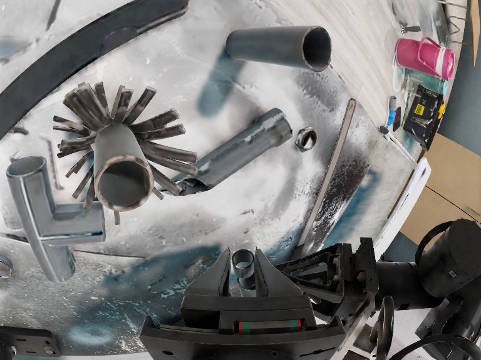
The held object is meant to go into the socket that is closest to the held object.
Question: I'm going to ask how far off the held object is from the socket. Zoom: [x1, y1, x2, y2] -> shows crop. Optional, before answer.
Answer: [190, 230, 290, 330]
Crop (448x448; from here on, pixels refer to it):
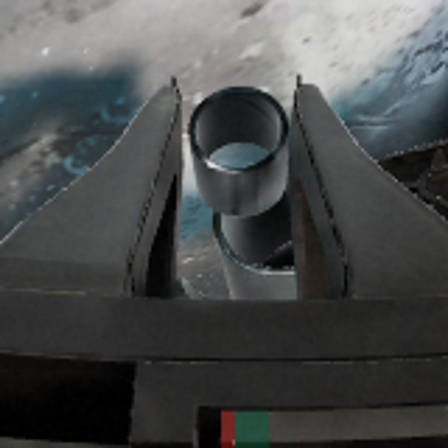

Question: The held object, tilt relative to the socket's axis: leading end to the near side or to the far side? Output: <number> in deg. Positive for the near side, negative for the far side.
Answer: -8

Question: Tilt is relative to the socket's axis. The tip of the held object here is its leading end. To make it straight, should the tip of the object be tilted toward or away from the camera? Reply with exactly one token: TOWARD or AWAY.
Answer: TOWARD

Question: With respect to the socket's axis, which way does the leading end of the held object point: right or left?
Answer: Left

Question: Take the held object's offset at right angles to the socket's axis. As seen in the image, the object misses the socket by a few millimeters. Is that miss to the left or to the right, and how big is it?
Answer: To the left, 6.8 mm

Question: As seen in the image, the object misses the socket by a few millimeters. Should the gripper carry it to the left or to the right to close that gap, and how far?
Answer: To the right, 6.8 mm

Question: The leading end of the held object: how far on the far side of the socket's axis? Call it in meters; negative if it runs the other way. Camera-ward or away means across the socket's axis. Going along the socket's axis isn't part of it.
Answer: 0.0097
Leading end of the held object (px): [241, 177]
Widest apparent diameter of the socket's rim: 118 px
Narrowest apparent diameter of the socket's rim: 100 px
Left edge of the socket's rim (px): [221, 224]
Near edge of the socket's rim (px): [289, 266]
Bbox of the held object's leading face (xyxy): [195, 138, 286, 218]
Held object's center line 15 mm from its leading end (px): [239, 147]
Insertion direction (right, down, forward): [0.10, 0.80, 0.59]
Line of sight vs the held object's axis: 24°
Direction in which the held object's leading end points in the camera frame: [0.04, 0.72, 0.69]
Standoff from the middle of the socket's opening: 0.0017 m
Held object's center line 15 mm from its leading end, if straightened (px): [233, 139]
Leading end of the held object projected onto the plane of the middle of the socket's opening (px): [241, 181]
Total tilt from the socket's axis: 9°
